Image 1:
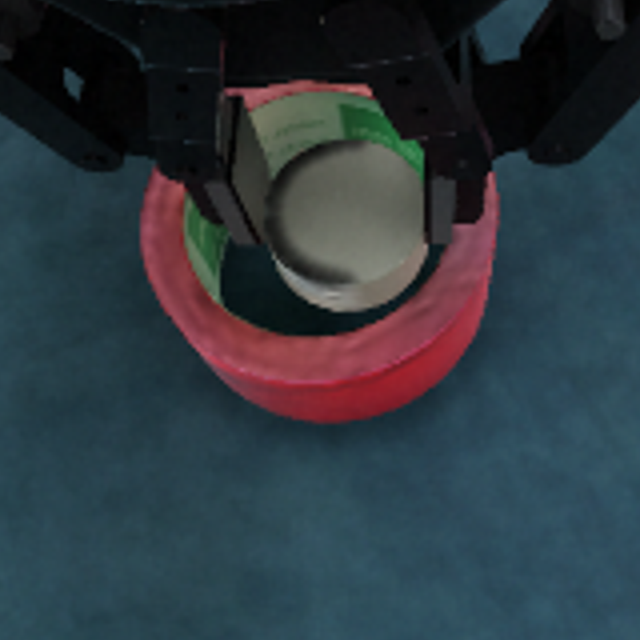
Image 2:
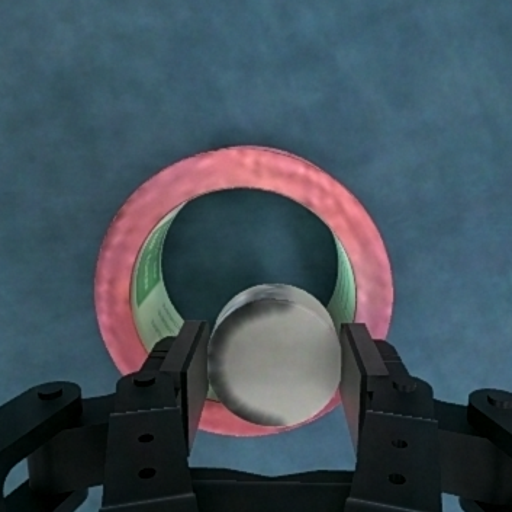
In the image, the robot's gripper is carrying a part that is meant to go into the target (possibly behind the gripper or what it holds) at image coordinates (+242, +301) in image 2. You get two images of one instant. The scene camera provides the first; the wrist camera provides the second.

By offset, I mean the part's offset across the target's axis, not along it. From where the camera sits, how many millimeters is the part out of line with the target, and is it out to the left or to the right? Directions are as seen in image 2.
12 mm, to the right

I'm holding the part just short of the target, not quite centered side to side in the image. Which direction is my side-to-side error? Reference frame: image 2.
Rightward.

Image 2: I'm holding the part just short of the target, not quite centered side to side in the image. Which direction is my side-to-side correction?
Leftward.

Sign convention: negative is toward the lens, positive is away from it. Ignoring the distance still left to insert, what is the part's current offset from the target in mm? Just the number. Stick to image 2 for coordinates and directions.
12
